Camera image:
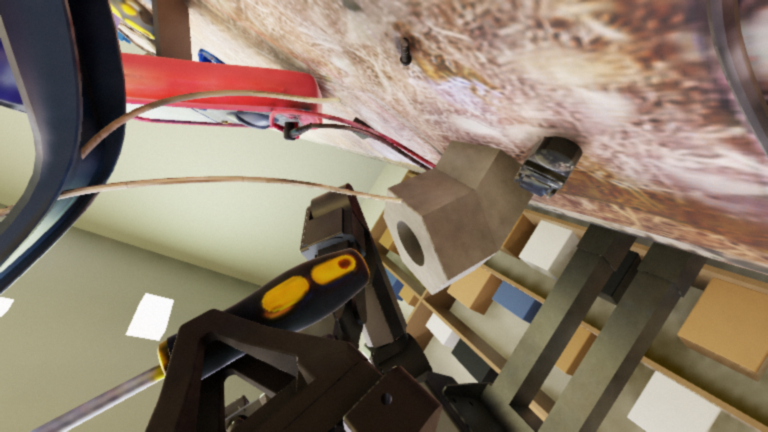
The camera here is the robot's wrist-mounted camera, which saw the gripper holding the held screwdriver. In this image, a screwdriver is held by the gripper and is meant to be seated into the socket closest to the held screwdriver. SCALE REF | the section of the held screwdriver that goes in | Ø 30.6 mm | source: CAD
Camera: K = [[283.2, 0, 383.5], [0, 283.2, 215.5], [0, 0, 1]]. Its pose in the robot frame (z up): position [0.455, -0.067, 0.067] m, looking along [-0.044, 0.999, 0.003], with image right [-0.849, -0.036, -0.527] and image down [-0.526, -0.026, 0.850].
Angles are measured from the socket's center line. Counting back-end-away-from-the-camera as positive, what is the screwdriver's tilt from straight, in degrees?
-17 degrees

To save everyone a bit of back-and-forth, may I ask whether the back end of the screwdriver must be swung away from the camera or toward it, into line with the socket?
Away

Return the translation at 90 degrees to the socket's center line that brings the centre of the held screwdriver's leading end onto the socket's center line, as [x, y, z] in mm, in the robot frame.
[-1.9, 2.3, 2.0]

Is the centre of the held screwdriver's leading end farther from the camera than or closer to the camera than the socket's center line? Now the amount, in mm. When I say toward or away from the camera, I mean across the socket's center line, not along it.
3 mm closer

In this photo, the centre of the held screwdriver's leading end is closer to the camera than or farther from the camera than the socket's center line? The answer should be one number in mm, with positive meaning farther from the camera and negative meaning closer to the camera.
-3

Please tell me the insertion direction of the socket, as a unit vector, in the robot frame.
[-0.53, 0.26, -0.81]
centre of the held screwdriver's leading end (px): x=361, y=264
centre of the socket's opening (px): x=409, y=243
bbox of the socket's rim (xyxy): [397, 220, 424, 266]
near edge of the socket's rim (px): x=417, y=239
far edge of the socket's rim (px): x=403, y=246
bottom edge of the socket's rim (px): x=421, y=266
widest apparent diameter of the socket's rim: 51 px
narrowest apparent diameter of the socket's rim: 16 px
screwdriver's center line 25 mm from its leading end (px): x=325, y=283
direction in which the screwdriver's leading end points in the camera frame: [0.77, -0.34, 0.54]
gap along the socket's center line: 35 mm
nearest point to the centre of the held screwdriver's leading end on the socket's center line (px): x=362, y=268
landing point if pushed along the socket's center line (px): x=409, y=239
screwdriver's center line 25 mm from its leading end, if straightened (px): x=323, y=283
